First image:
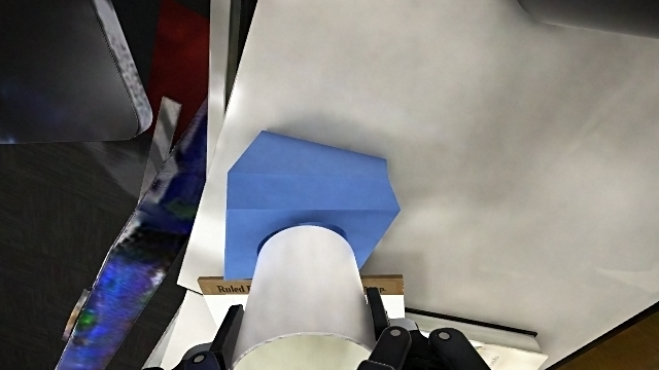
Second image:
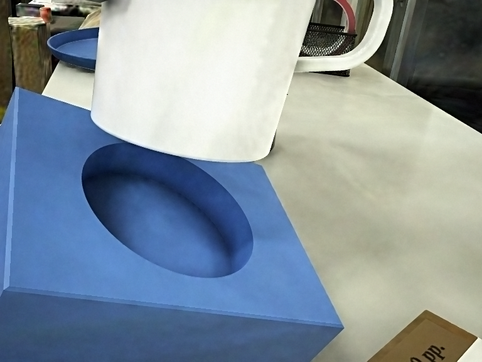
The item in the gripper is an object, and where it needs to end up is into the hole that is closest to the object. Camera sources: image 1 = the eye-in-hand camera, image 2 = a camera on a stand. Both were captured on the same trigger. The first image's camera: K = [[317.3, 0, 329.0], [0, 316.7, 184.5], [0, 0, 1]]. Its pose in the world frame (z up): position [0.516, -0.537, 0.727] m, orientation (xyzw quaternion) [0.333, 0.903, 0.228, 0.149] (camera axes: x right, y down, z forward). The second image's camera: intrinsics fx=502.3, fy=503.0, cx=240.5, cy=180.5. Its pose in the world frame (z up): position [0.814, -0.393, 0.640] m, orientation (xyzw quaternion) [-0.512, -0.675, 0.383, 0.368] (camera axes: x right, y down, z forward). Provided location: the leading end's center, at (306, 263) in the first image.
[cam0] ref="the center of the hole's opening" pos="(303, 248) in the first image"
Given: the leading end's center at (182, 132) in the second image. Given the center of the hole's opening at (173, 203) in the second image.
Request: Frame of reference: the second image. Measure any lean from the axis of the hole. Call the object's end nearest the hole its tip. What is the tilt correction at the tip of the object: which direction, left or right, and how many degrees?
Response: Left, 19°
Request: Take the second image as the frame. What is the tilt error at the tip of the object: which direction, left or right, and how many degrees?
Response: Right, 19°
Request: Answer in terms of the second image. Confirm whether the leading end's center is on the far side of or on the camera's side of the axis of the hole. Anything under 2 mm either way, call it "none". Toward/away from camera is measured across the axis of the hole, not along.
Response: far side
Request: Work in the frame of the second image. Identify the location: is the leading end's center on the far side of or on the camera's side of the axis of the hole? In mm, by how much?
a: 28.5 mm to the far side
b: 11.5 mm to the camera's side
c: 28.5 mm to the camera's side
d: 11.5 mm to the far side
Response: d
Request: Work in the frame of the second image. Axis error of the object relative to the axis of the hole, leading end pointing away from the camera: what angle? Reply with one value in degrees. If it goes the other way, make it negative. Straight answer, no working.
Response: -11
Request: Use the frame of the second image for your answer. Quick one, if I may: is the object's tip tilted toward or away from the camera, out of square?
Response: Toward
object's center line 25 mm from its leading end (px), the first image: (306, 292)
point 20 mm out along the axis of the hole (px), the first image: (307, 272)
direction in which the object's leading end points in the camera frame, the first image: [-0.07, -0.48, 0.88]
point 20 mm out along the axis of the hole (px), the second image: (199, 163)
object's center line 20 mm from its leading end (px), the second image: (193, 78)
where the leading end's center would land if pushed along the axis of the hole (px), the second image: (157, 174)
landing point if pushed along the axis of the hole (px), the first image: (302, 237)
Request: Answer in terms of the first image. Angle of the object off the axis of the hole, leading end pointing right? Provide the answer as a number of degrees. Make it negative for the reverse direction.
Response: 6
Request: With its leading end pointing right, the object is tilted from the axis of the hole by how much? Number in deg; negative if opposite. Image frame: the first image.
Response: 6
